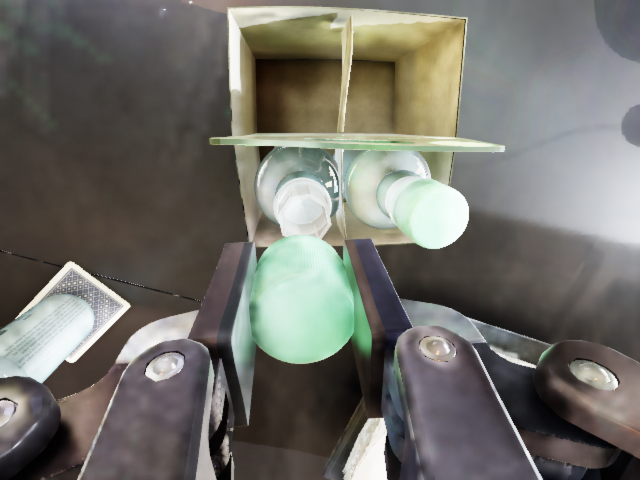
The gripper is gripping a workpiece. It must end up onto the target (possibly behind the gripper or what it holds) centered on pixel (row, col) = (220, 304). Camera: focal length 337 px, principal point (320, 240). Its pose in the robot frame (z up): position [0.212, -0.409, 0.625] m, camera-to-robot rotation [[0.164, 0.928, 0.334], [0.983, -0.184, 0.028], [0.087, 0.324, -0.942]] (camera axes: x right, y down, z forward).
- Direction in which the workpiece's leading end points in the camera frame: [-0.08, -0.36, 0.93]

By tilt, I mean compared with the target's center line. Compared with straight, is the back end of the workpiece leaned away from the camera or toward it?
Away from the camera

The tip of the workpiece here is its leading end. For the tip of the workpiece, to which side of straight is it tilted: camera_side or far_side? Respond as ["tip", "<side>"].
["tip", "camera_side"]
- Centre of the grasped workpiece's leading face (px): (300, 275)
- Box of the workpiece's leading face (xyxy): [256, 234, 343, 312]
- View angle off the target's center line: 15.7°

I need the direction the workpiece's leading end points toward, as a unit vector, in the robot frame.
[-0.04, 0.01, -1.00]
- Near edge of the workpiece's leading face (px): (295, 234)

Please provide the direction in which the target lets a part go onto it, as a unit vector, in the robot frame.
[0.00, 0.00, -1.00]
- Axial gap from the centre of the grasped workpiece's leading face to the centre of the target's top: 35.2 mm

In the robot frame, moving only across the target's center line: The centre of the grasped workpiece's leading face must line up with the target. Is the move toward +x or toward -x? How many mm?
5.8 mm -x

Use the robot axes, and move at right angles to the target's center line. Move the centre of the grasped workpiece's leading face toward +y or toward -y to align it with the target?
+y

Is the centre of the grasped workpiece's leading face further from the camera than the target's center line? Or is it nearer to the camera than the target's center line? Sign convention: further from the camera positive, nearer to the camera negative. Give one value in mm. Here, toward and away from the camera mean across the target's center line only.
+6.1

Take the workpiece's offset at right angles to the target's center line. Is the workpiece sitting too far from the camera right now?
Yes
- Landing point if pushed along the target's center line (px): (297, 236)
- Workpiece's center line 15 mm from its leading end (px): (302, 303)
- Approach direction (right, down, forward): [-0.09, -0.32, 0.94]
